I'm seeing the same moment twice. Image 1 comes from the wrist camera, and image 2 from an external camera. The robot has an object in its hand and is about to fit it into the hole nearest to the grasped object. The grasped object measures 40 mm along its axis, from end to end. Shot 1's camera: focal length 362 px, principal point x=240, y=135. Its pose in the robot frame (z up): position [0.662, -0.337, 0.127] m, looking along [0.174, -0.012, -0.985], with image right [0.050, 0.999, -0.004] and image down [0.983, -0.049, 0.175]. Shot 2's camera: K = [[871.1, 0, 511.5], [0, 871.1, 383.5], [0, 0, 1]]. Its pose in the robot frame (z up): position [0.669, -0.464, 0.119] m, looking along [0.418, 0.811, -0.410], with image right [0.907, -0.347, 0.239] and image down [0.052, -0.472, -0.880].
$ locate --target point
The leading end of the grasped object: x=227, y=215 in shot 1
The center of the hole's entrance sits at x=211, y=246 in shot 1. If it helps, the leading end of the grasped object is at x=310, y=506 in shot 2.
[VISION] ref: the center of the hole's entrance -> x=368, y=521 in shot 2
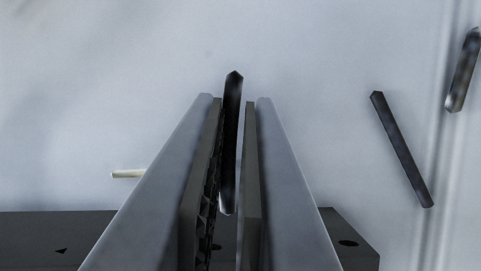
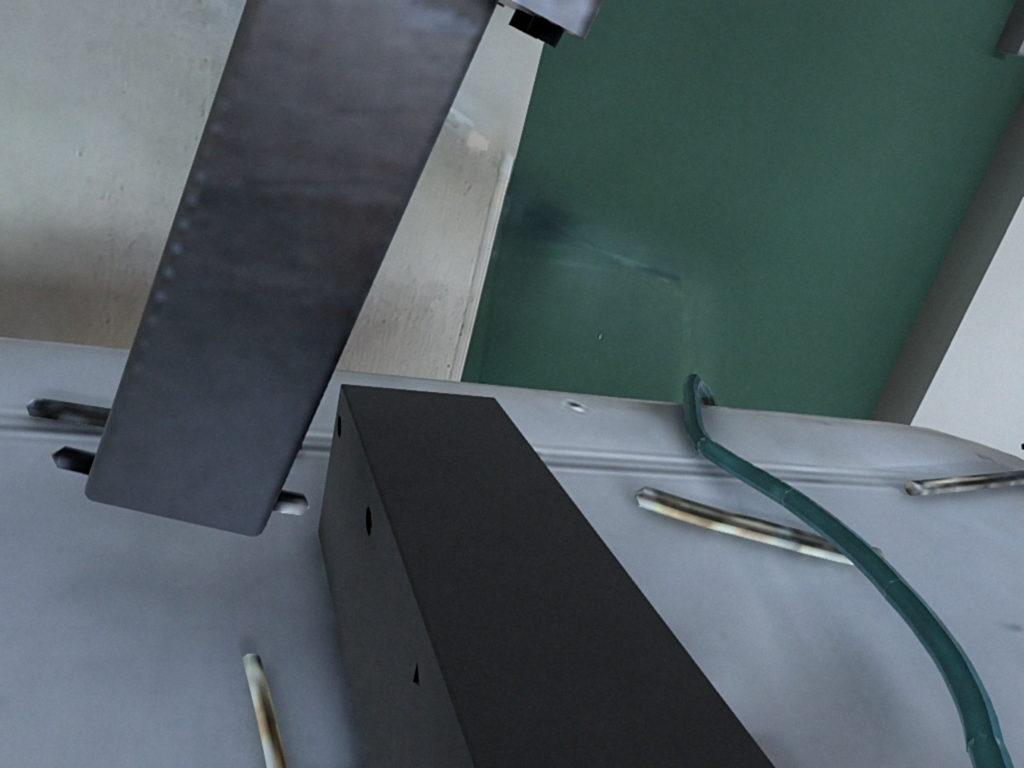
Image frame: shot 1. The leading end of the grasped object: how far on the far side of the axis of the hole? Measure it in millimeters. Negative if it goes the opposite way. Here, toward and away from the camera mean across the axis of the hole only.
0
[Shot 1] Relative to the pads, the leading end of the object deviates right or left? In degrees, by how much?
1 degree right
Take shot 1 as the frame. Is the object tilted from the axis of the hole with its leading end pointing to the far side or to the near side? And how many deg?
10 degrees to the far side
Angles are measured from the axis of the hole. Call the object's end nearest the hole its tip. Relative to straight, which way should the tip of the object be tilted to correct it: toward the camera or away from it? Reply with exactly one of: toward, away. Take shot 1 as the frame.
toward
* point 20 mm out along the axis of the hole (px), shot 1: x=213, y=177
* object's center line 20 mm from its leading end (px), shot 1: x=230, y=147
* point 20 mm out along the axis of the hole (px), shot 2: x=244, y=516
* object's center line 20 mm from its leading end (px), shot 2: x=187, y=482
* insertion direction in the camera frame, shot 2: [0.93, 0.09, 0.35]
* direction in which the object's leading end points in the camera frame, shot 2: [0.89, 0.24, 0.40]
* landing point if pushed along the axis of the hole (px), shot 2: x=365, y=508
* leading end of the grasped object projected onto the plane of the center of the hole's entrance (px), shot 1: x=226, y=246
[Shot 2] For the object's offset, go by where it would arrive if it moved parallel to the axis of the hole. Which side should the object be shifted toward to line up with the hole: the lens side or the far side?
the lens side
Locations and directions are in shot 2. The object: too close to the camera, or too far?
Too far
